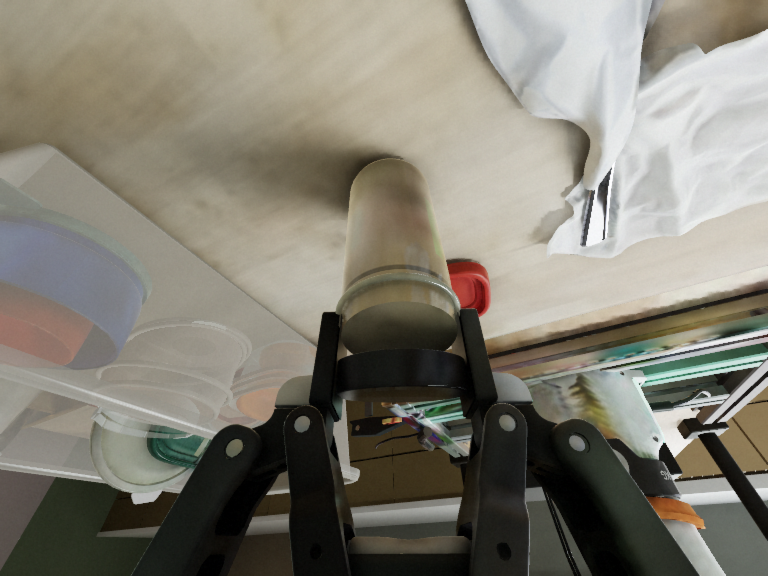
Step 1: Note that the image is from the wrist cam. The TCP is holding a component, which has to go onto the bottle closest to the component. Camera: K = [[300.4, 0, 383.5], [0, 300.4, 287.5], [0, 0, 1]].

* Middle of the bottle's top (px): (399, 337)
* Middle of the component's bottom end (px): (399, 365)
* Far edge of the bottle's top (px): (401, 364)
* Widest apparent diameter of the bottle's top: 116 px
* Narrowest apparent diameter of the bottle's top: 63 px
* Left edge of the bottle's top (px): (341, 341)
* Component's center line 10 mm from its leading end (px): (400, 391)
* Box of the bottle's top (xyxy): [341, 301, 457, 364]
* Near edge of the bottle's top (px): (396, 301)
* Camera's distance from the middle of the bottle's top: 11.8 cm
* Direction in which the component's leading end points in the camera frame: [-0.01, -0.90, 0.44]
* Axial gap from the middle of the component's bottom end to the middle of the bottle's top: 7 mm
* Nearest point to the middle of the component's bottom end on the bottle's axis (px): (400, 354)
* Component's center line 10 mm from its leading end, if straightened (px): (401, 389)
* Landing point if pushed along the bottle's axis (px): (398, 348)
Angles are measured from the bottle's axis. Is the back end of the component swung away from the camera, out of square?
Yes
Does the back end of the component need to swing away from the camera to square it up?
No
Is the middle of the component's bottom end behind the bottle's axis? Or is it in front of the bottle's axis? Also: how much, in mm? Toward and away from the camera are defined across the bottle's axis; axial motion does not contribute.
Behind, 8 mm
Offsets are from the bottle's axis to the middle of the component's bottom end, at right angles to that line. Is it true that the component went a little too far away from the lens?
Yes
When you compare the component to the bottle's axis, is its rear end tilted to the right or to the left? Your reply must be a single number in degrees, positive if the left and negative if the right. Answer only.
+2
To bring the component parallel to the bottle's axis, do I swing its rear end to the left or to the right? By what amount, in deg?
Right, 2 degrees
